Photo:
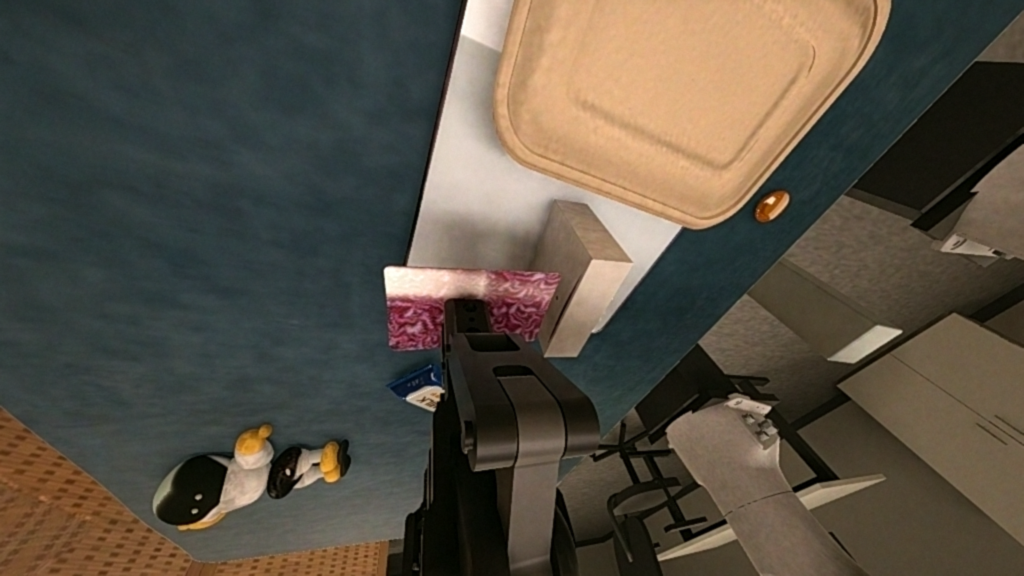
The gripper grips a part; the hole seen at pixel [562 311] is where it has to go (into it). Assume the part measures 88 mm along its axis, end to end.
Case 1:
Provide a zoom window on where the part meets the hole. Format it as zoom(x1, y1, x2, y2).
zoom(370, 140, 750, 520)
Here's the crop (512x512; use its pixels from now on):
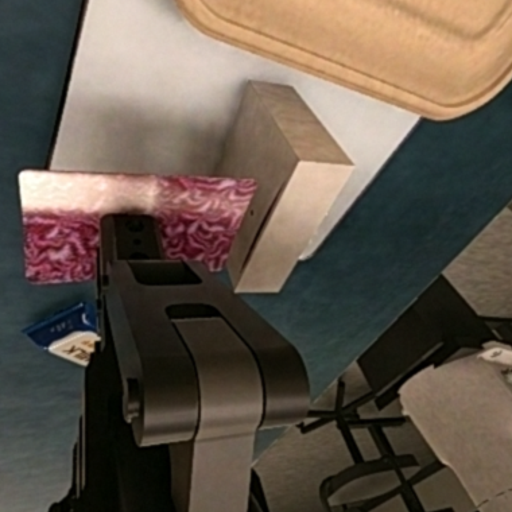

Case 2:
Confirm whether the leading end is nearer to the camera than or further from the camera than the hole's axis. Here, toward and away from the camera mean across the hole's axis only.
nearer

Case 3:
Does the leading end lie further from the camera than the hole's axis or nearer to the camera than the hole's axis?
nearer

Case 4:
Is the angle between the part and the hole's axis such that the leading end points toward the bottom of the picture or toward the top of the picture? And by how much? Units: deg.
up, 2°

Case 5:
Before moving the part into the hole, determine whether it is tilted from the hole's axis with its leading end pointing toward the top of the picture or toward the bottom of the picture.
up

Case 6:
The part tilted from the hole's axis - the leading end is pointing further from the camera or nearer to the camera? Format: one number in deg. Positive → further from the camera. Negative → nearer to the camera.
0
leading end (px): (238, 228)
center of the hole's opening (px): (259, 230)
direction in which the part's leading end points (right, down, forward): [0.96, 0.02, 0.29]
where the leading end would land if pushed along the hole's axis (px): (279, 230)
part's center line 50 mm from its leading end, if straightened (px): (124, 224)
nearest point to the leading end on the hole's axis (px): (222, 229)
